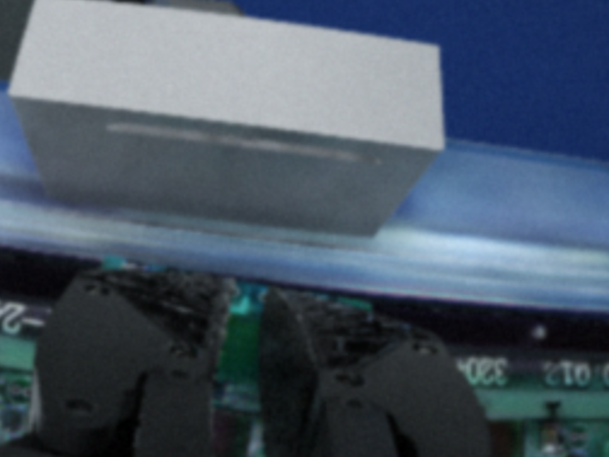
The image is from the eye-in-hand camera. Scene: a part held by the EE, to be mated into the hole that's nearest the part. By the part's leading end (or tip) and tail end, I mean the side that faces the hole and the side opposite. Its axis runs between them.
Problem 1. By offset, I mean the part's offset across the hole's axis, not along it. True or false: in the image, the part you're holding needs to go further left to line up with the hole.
True
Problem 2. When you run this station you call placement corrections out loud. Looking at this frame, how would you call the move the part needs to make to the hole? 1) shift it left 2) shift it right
1
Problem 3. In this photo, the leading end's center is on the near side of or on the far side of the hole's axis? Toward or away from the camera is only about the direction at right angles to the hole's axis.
far side
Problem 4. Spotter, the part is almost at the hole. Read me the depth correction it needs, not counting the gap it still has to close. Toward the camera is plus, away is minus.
+14.7 mm
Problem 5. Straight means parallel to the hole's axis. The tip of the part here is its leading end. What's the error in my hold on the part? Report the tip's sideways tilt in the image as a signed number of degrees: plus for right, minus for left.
4°
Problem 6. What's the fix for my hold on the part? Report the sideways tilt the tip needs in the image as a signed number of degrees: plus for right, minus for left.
-4°
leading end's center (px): [238, 280]
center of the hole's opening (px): [246, 142]
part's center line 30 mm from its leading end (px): [217, 402]
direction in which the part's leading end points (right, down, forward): [0.17, -0.88, 0.45]
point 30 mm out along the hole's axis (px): [234, 262]
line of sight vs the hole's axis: 63 deg
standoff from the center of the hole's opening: 29.8 mm
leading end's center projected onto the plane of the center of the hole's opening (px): [249, 168]
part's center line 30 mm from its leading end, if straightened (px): [225, 403]
